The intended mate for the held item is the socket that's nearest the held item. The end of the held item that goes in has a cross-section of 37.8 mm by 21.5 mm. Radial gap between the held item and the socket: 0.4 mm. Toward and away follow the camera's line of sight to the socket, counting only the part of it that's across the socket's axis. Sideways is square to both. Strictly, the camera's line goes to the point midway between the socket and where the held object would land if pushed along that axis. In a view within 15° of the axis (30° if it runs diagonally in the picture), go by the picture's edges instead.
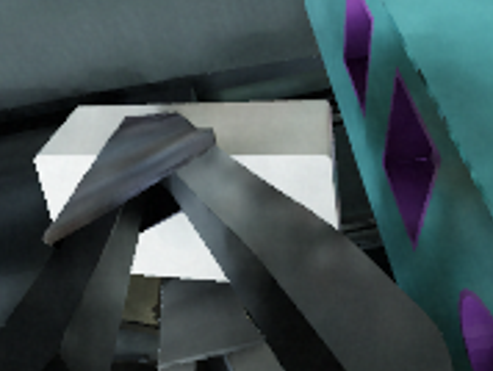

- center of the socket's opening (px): (405,162)
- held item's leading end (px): (339,193)
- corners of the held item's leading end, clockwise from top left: (334,102), (340,219), (343,290), (337,158)
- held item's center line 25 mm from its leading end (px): (236,189)
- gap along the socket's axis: 17 mm
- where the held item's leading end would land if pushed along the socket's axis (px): (411,182)
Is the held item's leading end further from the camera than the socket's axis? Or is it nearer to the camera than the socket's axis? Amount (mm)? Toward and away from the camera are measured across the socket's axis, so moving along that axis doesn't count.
Can't tell exactly from this view: probably between 9 mm nearer and 1 mm further. I'd look again from closer, or from another side.
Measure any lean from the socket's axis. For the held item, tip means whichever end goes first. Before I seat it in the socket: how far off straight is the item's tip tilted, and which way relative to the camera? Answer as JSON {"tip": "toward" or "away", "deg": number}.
{"tip": "toward", "deg": 9}
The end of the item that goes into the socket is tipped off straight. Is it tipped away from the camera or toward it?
toward
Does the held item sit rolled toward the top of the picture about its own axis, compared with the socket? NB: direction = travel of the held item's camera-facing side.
yes
